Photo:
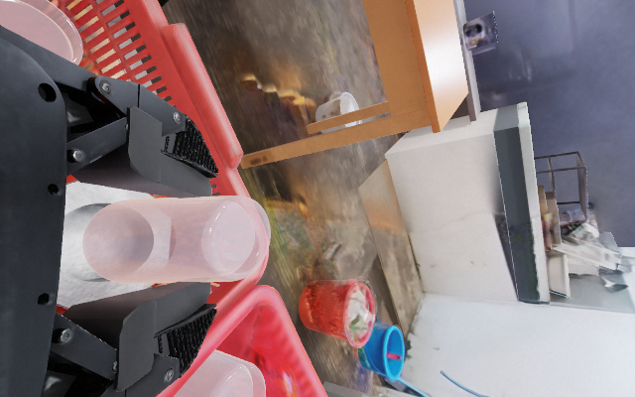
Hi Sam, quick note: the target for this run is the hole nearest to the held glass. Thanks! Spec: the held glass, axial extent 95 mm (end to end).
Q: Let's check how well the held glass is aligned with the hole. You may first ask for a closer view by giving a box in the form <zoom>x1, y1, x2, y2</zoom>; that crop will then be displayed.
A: <zoom>10, 90, 300, 380</zoom>
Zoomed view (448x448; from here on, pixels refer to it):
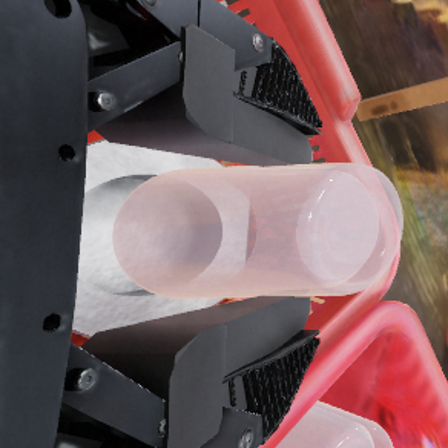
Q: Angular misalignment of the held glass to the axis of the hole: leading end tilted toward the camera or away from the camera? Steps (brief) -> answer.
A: If it were straight, the held glass would be seen about 23° from end-on
It's seen about 33° from end-on
Its back end leans 33 - 23 = 10° away from the camera, so its leading end points toward the camera
Final answer: toward
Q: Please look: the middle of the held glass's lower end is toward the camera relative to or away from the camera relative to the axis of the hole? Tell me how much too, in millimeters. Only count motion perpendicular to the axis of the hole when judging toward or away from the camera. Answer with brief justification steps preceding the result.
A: Leading end at (195, 232), hole at (150, 234)
Gap along the axis ≈ 39.2 mm
Pushed straight in, it lands at (158, 233)
Its miss has a component of 7.7 px away from the camera
Scale that way ≈ 2.34 px/mm
Offset = 7.7 / 2.34 = 3.3 mm
Final answer: 3.3 mm away
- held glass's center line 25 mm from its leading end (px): (233, 231)
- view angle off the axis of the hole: 19°
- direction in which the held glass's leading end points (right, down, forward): [-0.90, 0.07, 0.43]
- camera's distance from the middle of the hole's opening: 27.8 cm
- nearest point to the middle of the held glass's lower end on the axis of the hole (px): (187, 232)
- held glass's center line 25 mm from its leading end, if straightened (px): (223, 231)
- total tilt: 10°
